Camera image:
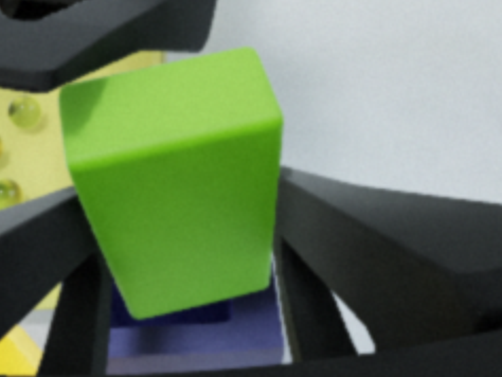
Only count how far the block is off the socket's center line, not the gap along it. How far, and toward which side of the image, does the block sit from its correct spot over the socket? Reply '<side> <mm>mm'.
right 7.6mm
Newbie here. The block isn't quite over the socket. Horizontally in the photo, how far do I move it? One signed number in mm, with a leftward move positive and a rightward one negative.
+7.6 mm
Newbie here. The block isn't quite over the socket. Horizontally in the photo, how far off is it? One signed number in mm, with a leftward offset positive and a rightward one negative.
-7.6 mm
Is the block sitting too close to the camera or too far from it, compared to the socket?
Too close
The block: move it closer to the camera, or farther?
Farther
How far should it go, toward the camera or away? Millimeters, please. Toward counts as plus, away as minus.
-2.5 mm
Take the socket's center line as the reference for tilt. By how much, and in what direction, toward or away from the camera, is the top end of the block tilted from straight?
7° toward the camera
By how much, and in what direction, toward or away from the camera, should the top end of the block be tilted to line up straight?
7° away from the camera
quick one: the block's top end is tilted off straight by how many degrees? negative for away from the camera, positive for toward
+7°
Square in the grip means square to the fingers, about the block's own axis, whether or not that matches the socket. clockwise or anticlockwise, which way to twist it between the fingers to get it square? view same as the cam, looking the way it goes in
clockwise
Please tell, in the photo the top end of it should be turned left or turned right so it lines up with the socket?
right
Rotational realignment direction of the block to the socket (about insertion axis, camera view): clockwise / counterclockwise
clockwise
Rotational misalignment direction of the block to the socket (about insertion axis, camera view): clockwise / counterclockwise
counterclockwise
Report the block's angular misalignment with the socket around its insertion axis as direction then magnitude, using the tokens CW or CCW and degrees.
CCW 10
